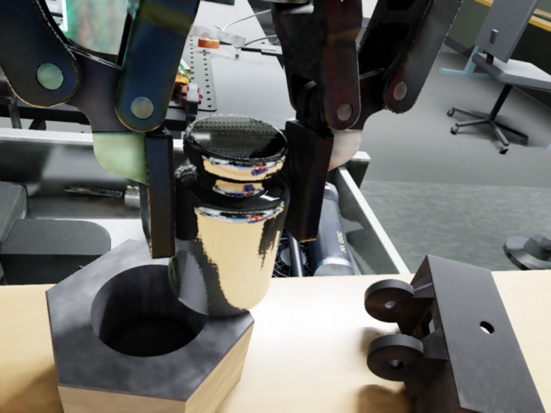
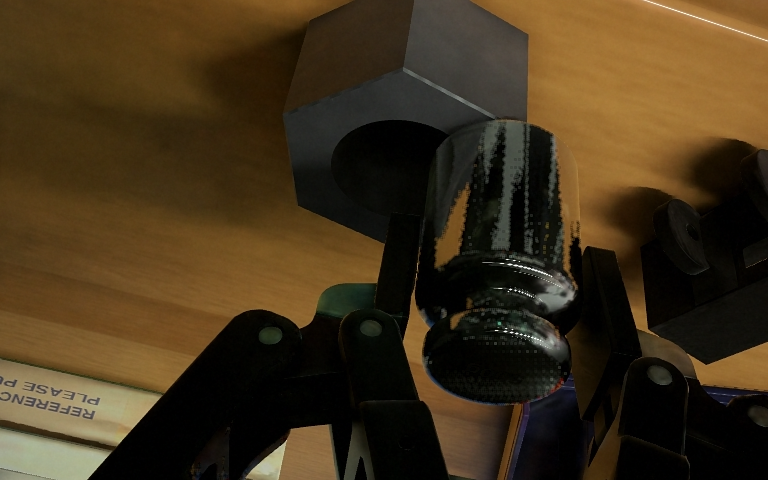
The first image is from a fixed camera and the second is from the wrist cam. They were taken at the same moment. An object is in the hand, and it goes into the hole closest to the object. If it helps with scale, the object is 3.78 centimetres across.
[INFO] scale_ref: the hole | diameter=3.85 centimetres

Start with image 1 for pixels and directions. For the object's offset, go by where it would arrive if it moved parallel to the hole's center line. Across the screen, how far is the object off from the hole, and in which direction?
22.7 mm to the right

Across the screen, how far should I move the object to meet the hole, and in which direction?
22.7 mm to the left

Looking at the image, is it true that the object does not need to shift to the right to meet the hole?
Yes

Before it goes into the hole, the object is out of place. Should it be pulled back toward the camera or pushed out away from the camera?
Pulled back

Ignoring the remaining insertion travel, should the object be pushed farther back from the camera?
No.

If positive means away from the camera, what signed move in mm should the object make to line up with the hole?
-13.8 mm
